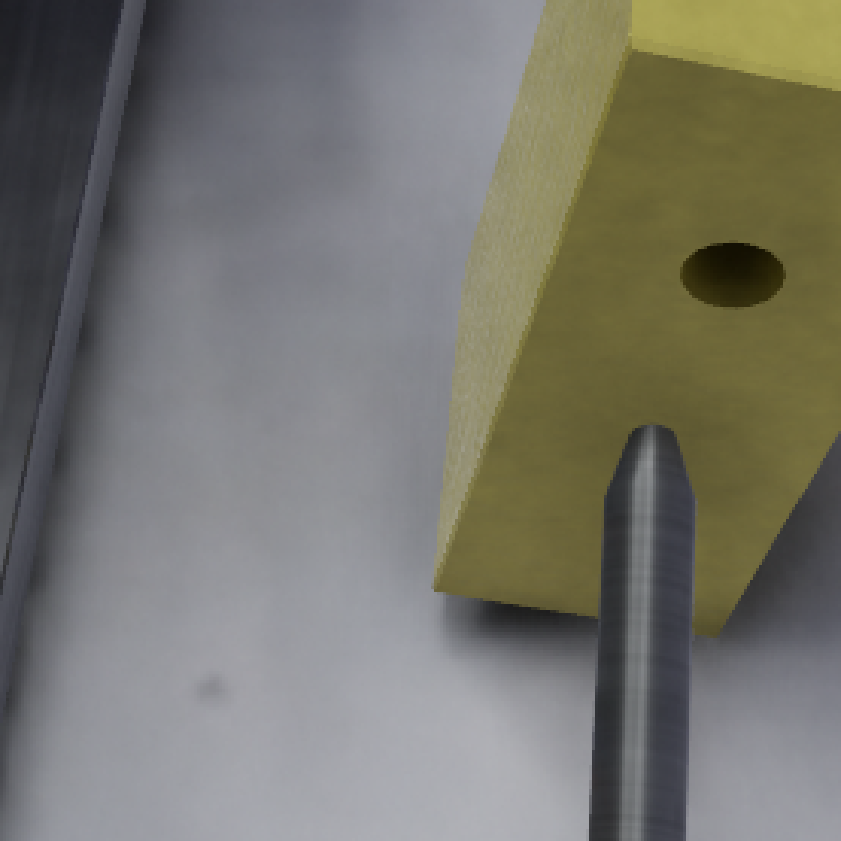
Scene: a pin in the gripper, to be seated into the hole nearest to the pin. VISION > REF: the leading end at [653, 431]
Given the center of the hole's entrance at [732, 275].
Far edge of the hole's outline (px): [731, 307]
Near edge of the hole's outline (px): [734, 242]
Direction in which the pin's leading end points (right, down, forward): [0.05, -0.92, 0.39]
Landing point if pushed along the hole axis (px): [660, 268]
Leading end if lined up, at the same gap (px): [729, 439]
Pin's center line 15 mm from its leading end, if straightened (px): [644, 630]
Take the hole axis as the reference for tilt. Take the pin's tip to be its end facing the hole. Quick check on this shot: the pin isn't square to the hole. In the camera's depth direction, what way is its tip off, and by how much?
Toward the camera, 8.8°
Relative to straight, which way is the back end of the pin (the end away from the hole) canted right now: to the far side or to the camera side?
Far side
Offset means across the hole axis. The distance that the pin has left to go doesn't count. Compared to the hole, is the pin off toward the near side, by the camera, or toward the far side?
Toward the near side, 1 mm.
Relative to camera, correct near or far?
Far
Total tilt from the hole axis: 8.8°
